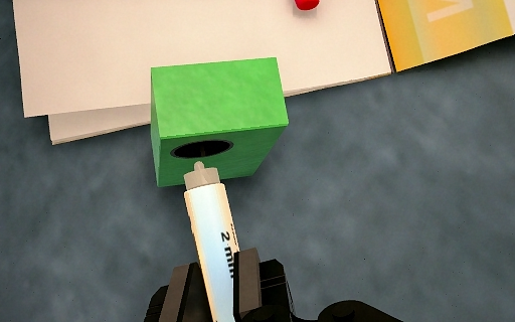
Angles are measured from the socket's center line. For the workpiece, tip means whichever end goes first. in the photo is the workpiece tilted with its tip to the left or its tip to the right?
left

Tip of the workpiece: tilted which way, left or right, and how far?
4° to the left

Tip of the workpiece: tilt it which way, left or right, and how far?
4° to the right

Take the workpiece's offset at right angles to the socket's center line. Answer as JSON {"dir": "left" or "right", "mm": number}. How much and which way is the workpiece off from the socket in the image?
{"dir": "left", "mm": 1.9}

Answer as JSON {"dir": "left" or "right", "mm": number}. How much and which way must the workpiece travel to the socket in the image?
{"dir": "right", "mm": 1.9}

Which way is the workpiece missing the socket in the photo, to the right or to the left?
It's missing it to the left.

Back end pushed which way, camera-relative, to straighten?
Toward the camera.
